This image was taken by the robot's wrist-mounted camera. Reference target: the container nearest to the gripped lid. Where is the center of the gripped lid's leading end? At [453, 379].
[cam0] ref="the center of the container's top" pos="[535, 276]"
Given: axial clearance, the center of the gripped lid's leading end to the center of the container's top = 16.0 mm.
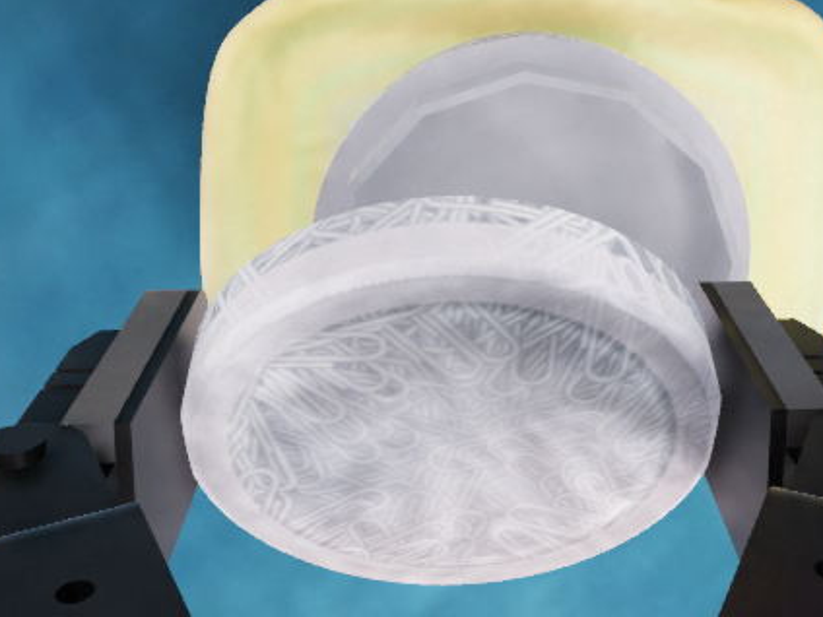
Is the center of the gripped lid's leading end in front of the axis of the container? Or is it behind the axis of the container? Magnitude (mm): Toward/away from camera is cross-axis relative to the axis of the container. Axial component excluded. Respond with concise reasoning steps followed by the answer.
Leading end at [453, 379], container at [535, 276]
Gap along the axis ≈ 16.0 mm
Pushed straight on, it lands at [454, 328]
Its miss has a component of 44.6 px away from the viewer
Scale that way ≈ 7.05 px/mm
Offset = 44.6 / 7.05 = 6.3 mm
Answer: 6.3 mm behind
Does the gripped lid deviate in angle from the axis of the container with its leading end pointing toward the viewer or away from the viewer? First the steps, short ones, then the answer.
If it were straight, the gripped lid would be seen about 25° from end-on
It's seen about 53° from end-on
Its rear end leans 53 - 25 = 28° away from the viewer, so its leading end points toward the viewer
Answer: Toward
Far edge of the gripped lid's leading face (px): [472, 520]
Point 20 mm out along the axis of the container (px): [546, 336]
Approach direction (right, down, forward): [-0.04, -0.17, 0.98]
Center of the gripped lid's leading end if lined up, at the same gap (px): [543, 322]
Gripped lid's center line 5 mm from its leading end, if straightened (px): [453, 398]
